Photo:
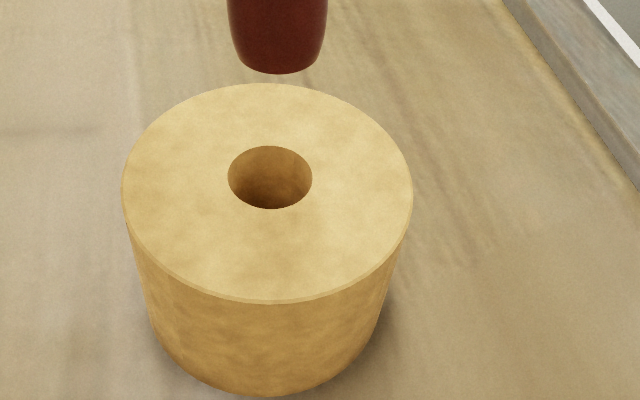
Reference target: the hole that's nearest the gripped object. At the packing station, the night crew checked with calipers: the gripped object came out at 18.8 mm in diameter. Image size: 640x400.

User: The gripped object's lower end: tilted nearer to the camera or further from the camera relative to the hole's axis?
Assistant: Nearer

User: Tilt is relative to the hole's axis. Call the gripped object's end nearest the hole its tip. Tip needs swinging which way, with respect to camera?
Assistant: Away from the camera.

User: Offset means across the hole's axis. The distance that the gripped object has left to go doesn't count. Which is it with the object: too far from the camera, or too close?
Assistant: Too far from the camera, 1.6 mm.

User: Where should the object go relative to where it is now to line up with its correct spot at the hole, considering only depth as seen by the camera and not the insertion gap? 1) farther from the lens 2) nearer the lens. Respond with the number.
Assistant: 2
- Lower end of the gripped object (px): (278,52)
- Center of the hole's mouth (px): (270,176)
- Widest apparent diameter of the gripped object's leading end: 85 px
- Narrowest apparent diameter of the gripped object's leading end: 47 px
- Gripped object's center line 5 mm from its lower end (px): (277,30)
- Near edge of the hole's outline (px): (268,209)
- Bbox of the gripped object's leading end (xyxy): [235, 30, 320, 77]
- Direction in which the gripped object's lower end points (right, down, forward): [-0.04, 0.70, 0.72]
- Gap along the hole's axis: 35.0 mm
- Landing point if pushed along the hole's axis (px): (272,171)
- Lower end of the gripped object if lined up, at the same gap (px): (275,57)
